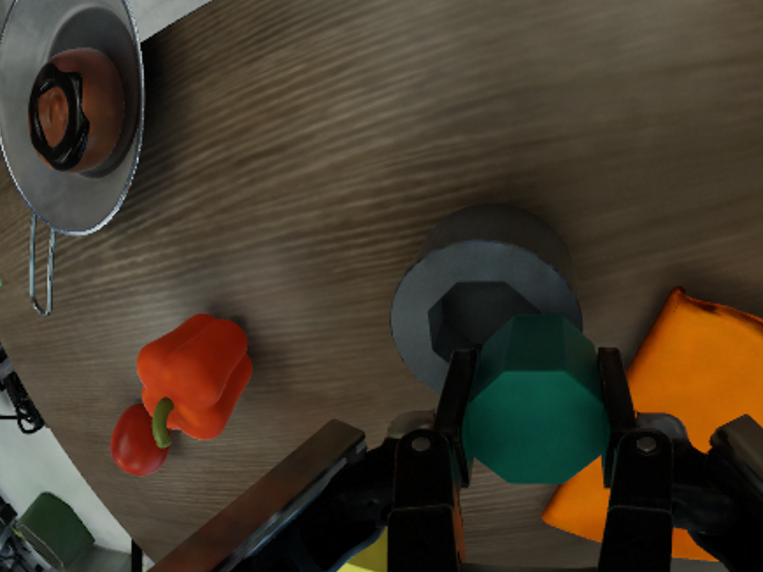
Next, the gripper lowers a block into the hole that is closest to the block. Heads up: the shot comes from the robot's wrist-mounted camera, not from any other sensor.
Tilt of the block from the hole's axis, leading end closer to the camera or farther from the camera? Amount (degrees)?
farther, 8°

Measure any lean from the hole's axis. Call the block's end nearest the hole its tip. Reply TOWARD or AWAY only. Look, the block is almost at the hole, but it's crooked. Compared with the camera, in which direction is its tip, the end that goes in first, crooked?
AWAY

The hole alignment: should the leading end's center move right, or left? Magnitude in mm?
left, 19 mm

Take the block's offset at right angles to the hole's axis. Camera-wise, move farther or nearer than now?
Nearer

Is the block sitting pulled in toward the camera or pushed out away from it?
Pushed out away from the camera, 8 mm.

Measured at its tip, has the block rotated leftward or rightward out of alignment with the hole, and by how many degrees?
Rightward, 2°

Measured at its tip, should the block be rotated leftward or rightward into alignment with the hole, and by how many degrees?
Leftward, 2°

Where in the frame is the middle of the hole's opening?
[484, 332]

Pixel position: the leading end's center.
[538, 365]

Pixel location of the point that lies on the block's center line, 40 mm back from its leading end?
[535, 431]

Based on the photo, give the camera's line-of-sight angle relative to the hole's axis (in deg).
31°

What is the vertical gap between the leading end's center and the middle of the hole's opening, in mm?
5 mm

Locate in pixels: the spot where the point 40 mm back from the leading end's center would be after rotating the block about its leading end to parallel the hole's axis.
[538, 447]

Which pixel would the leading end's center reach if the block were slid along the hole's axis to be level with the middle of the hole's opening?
[538, 356]
